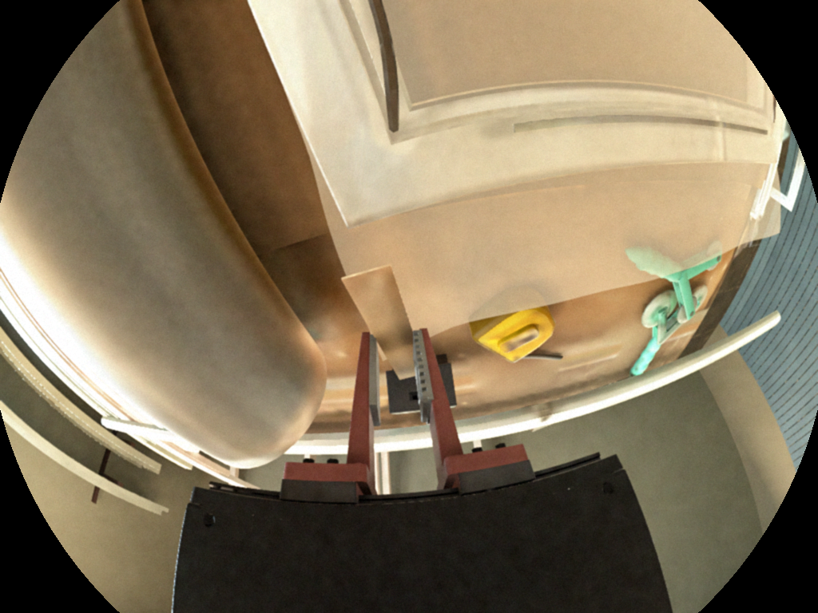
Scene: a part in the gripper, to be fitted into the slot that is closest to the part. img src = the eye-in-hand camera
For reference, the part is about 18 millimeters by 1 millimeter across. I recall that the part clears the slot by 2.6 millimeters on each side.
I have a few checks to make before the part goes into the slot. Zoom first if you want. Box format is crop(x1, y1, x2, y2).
crop(360, 330, 470, 440)
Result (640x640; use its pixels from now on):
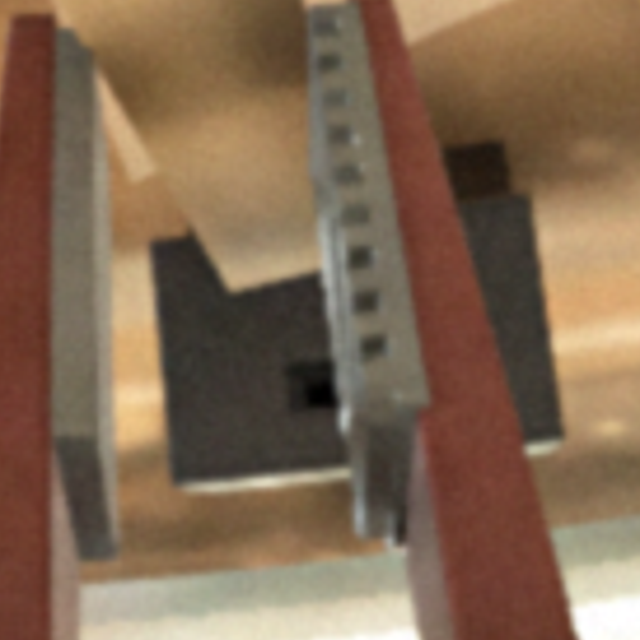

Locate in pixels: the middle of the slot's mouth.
(377, 378)

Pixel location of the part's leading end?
(308, 267)

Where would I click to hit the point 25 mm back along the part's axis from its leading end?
(268, 182)

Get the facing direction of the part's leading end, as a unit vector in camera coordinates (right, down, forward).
[0.17, 0.55, 0.82]

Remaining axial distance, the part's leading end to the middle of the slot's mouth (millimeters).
Hard to tell from nearly end-on: about 11 to 34 mm. A side view would help.

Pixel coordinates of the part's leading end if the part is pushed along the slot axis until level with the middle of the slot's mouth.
(327, 300)

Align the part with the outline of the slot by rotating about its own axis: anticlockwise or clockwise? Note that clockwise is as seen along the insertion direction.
Clockwise

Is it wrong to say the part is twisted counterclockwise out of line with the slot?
No

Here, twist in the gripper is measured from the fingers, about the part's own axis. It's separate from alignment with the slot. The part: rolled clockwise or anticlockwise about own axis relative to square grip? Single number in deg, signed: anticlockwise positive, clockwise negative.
+7

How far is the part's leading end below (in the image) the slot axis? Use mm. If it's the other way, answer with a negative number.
-10.2

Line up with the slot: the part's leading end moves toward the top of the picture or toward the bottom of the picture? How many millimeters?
10.2 mm down

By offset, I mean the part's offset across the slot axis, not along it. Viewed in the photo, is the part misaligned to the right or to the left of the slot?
Left

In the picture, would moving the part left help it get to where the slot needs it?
No

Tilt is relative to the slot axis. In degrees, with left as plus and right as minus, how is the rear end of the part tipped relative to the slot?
+4°

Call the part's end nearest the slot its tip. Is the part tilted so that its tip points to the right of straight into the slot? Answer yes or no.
yes

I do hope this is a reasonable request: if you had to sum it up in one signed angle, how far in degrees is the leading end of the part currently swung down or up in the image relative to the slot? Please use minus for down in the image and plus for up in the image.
-12°

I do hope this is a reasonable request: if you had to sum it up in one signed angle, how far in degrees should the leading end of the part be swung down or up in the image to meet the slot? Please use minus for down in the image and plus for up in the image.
+12°
